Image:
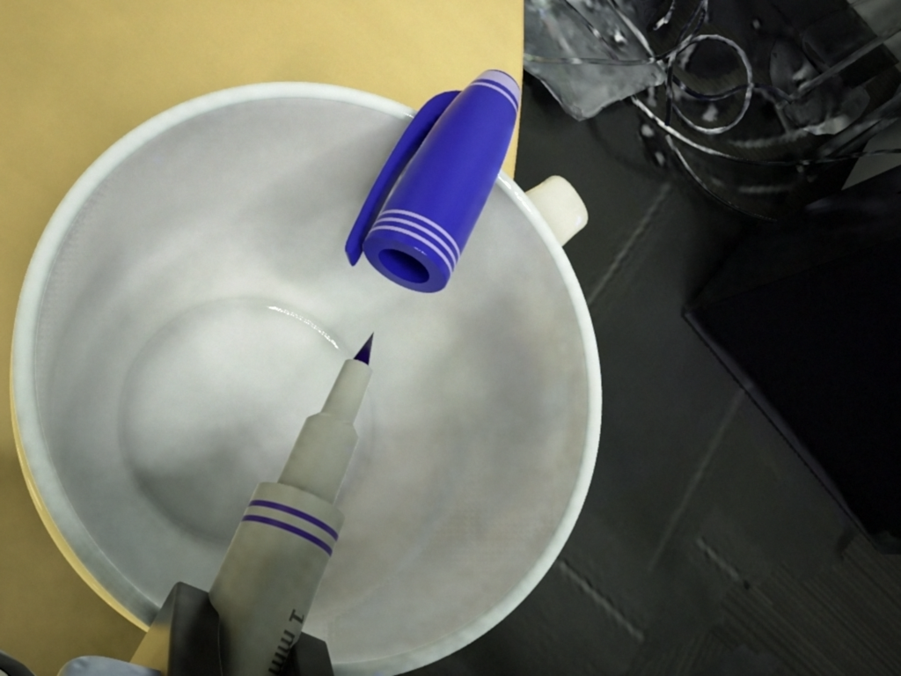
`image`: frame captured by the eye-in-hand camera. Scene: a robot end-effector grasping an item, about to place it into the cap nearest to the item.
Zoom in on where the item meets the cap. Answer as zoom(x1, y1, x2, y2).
zoom(290, 220, 550, 480)
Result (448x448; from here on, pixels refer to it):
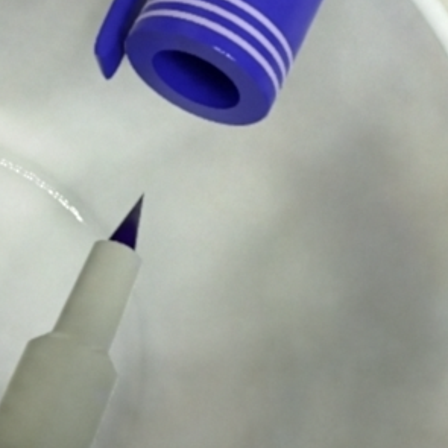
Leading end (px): (144,191)
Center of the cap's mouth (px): (195,79)
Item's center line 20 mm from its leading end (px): (75,353)
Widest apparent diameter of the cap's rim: 97 px
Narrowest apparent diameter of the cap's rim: 42 px
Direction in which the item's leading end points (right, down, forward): [0.31, -0.83, 0.47]
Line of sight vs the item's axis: 64°
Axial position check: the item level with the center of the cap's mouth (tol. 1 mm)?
No
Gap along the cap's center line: 15.6 mm
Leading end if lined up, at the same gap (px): (135,193)
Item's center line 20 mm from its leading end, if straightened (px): (59,352)
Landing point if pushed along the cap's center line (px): (204,77)
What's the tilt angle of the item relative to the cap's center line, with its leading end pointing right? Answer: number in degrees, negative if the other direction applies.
-4
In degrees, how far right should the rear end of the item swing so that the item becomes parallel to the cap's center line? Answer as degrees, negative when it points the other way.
-4
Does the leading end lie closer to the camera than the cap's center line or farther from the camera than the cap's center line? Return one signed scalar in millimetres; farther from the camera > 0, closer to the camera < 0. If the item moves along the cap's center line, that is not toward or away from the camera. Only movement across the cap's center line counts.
-1.6
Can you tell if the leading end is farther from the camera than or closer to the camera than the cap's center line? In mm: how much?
1.6 mm closer
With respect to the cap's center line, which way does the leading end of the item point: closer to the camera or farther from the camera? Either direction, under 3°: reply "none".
Farther
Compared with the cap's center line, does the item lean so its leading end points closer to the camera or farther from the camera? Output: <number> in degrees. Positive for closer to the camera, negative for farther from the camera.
-5
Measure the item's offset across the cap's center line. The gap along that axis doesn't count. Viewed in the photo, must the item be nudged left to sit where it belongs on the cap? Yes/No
Yes
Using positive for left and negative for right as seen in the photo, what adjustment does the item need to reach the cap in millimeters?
+0.8 mm
